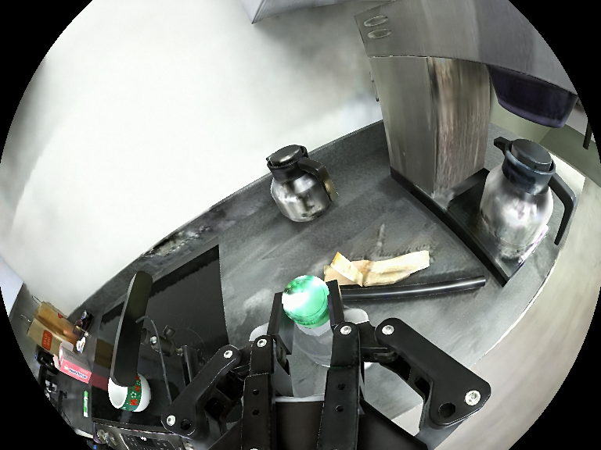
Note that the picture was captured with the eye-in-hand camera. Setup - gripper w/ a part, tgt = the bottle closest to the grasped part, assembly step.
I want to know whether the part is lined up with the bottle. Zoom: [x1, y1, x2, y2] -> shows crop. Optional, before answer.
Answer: [260, 260, 360, 360]
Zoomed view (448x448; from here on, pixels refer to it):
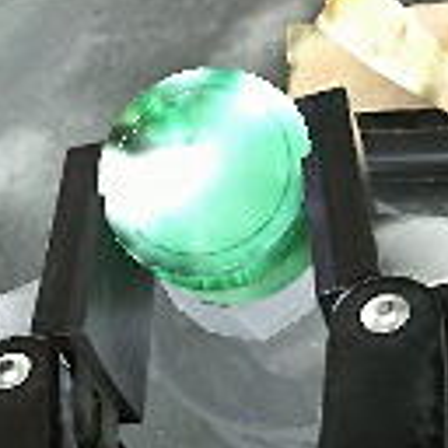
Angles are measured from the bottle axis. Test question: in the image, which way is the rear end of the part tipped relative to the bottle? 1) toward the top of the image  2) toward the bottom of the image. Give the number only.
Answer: 2
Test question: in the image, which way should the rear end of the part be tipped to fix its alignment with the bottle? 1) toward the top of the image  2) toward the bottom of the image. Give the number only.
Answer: 1
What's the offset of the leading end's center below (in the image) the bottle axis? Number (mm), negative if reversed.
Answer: -2.7
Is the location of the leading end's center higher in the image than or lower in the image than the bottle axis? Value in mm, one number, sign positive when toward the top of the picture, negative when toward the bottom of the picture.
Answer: 2.7
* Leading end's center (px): (234, 206)
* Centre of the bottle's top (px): (223, 243)
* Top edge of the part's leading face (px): (228, 113)
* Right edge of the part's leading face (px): (335, 191)
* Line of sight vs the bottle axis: 27.2°
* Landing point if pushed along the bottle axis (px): (250, 224)
